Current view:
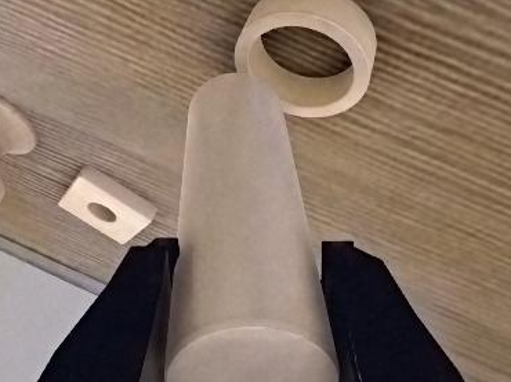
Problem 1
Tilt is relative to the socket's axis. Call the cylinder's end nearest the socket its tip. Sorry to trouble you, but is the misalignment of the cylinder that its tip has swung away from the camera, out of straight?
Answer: Yes
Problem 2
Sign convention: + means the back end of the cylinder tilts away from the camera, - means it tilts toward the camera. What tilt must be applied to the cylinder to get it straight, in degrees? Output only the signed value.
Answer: +22
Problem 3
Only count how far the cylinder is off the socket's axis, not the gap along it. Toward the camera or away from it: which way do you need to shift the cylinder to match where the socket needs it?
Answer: Toward
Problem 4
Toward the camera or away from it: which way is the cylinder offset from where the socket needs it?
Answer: Away
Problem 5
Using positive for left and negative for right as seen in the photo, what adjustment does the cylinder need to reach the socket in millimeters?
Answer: -13.0 mm
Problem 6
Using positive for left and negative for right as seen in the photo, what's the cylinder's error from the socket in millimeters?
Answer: +13.0 mm
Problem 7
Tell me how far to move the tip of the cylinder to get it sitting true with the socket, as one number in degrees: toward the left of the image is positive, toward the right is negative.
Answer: -14°
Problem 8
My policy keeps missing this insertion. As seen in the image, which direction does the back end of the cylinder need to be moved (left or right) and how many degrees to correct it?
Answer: Left, 14 degrees
